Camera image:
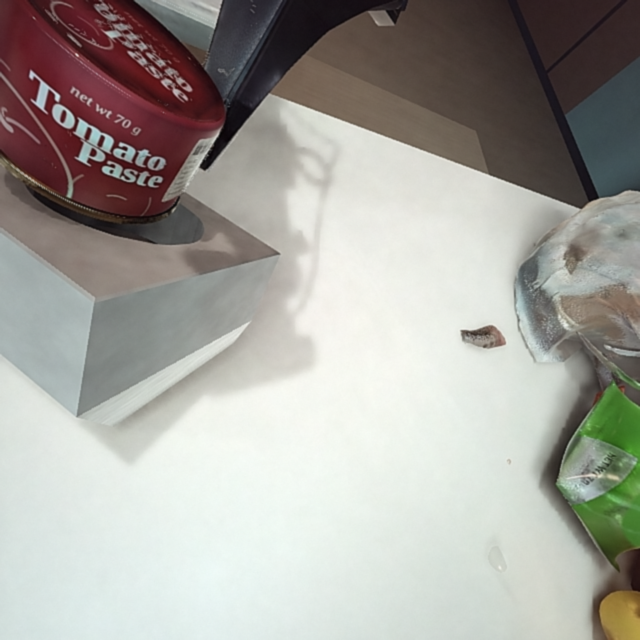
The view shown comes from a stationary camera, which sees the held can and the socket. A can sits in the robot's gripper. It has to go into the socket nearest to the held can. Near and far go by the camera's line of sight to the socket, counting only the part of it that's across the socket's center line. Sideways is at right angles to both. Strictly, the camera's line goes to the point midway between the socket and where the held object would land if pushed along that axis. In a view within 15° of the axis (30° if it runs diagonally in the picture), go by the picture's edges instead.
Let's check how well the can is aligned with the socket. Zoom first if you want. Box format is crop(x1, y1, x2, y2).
crop(0, 0, 340, 340)
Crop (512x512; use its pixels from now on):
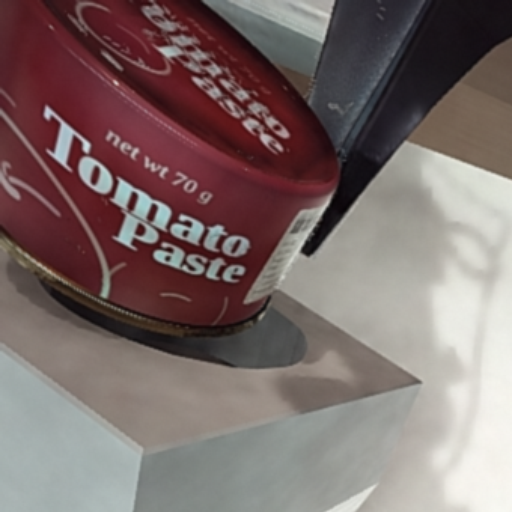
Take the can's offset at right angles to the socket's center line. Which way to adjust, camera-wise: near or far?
Far.
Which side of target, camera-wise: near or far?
Near.
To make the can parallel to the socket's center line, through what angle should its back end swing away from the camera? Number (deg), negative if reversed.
20
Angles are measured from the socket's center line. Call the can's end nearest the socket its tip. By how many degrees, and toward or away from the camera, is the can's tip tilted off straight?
20 degrees, away from the camera.
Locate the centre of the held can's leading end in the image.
(141, 236)
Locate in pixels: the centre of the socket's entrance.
(189, 308)
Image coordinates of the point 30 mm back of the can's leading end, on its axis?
(190, 110)
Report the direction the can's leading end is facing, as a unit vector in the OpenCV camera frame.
[-0.68, 0.49, 0.55]
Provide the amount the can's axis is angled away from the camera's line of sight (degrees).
54 deg
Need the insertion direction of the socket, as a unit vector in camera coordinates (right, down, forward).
[-0.44, 0.78, 0.45]
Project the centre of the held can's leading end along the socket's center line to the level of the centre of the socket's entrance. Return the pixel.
(133, 297)
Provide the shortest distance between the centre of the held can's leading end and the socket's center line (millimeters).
11.5 mm
